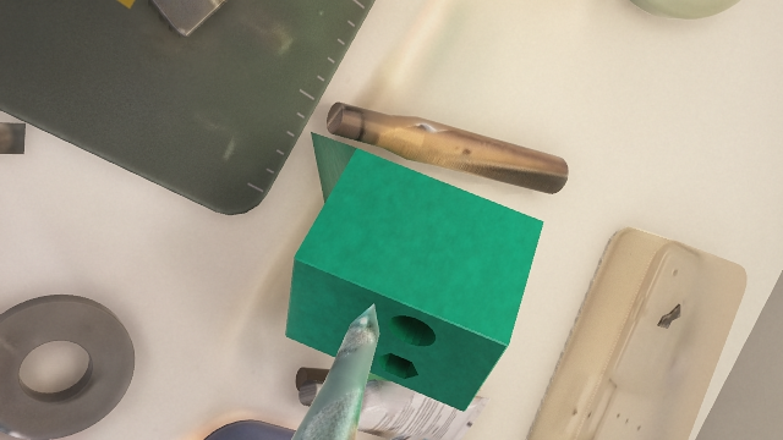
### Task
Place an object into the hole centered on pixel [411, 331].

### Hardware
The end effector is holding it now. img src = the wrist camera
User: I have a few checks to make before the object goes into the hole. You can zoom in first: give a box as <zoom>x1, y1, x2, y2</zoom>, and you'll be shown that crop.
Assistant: <zoom>240, 80, 600, 440</zoom>
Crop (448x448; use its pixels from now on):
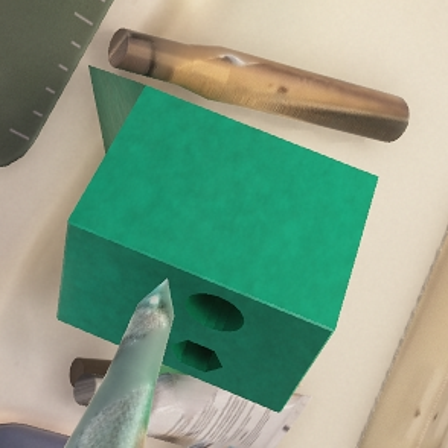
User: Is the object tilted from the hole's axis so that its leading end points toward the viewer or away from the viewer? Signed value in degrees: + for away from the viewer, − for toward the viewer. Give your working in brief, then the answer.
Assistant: If it were straight, the object would be seen about 58° from end-on
It's seen about 54° from end-on
Its rear end leans 58 - 54 = 4° toward the viewer, so its leading end points away from the viewer
Final answer: 4
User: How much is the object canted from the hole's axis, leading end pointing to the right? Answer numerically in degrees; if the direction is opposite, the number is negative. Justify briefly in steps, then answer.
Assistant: Leading end at (167, 278)
30 mm back along its center line: (124, 398)
If it were straight, that would be at (112, 398)
The difference has a component of 11.0 px to the right
At about 5.2 px/mm, that's 11.0 / 5.2 = 2.1 mm
Its rear end leans asin(2.1 / 30) = 4° that way, so its leading end points to the left
Final answer: -4
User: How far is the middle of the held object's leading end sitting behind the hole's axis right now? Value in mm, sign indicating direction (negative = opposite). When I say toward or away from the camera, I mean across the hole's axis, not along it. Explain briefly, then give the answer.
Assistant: Leading end at (167, 278), hole at (214, 312)
Gap along the axis ≈ 7.9 mm
Pushed straight in, it lands at (180, 250)
Its miss has a component of 43.9 px toward the viewer
Scale that way ≈ 2.35 px/mm
Offset = 43.9 / 2.35 = 18.7 mm
Final answer: -18.7
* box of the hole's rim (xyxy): [184, 293, 244, 331]
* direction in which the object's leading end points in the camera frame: [0.26, -0.69, 0.68]
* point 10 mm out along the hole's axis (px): (200, 347)
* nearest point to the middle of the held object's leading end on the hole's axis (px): (203, 340)
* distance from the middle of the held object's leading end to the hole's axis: 22.6 mm
